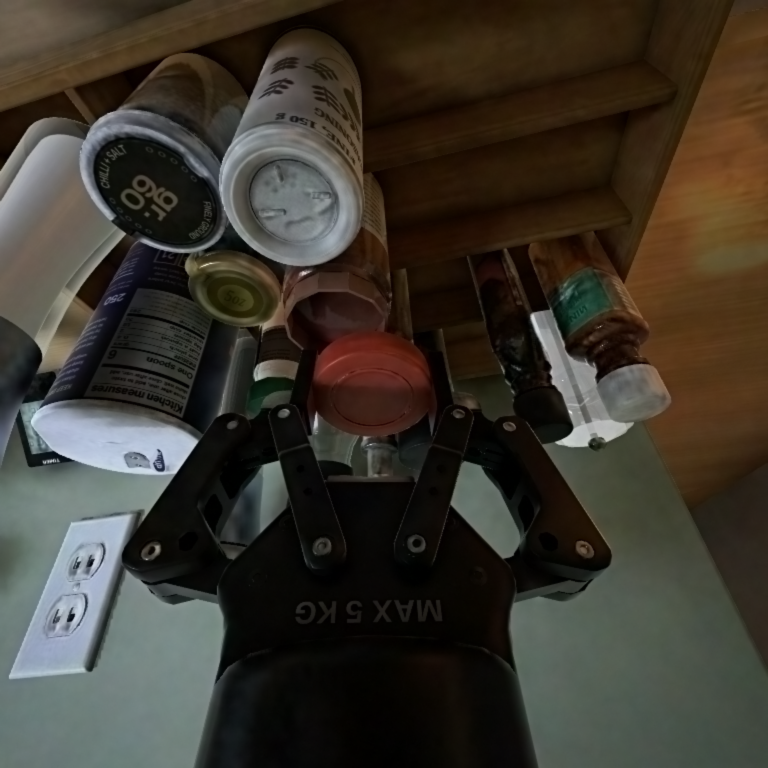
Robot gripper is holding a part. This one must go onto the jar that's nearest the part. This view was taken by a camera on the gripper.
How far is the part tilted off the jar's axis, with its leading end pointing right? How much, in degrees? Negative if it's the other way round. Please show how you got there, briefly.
Leading end at (371, 377)
10 mm back along its center line: (372, 392)
If it were straight, that would be at (372, 395)
The difference has a component of 0.4 px left
At about 2.15 px/mm, that's 0.4 / 2.15 = 0.2 mm
Its rear end leans asin(0.2 / 10) = 1° that way, so its leading end points right
=> 1

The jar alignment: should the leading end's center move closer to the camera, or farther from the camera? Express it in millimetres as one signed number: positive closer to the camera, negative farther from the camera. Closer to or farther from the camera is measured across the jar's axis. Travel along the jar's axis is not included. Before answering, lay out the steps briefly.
Leading end at (371, 377), jar at (336, 328)
Gap along the axis ≈ 17.7 mm
Pushed straight on, it lands at (371, 349)
Its miss has a component of 20.1 px farther from the camera
Scale that way ≈ 1.36 px/mm
Offset = 20.1 / 1.36 = 14.8 mm
=> 14.8

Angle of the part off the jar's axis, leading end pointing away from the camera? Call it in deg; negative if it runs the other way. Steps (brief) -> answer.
If it were straight, the part would be seen about 54° from end-on
It's seen about 42° from end-on
Its rear end leans 54 - 42 = 12° closer to the camera, so its leading end points farther from the camera
=> 12

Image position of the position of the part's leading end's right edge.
(428, 379)

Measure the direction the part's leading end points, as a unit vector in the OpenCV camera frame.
[-0.03, -0.69, 0.73]

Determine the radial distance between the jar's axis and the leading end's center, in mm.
22.5

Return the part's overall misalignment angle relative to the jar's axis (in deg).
12
